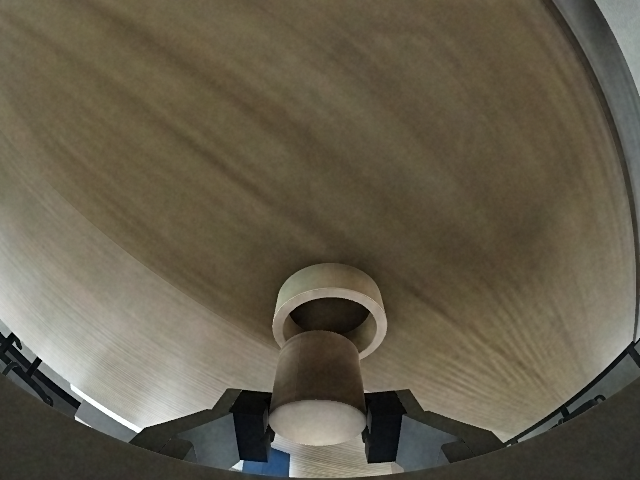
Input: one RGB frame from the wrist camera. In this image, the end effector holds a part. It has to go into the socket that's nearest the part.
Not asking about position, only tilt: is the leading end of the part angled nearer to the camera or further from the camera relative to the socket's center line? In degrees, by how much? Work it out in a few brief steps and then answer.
If it were straight, the part would be seen about 52° from end-on
It's seen about 46° from end-on
Its rear end leans 52 - 46 = 6° nearer to the camera, so its leading end points further from the camera
Answer: Further, 6°

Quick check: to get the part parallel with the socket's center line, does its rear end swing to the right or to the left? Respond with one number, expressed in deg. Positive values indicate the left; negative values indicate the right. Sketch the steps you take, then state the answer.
Leading end at (319, 358)
20 mm back along its center line: (318, 402)
If it were straight, that would be at (318, 405)
The difference has a component of 0.1 px to the left
At about 3.18 px/mm, that's 0.1 / 3.18 = 0.0 mm
Its rear end leans asin(0.0 / 20) = 0° that way
Answer: 0

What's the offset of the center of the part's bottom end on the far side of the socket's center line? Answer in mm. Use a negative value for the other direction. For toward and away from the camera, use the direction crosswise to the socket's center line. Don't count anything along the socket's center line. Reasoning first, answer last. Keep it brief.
Leading end at (319, 358), socket at (330, 333)
Gap along the axis ≈ 3.1 mm
Pushed straight in, it lands at (319, 352)
Its miss has a component of 19.0 px further from the camera
Scale that way ≈ 1.78 px/mm
Offset = 19.0 / 1.78 = 10.7 mm
Answer: 10.7

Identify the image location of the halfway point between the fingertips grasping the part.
(318, 409)

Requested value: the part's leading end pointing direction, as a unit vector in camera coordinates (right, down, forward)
[0.01, -0.37, 0.93]
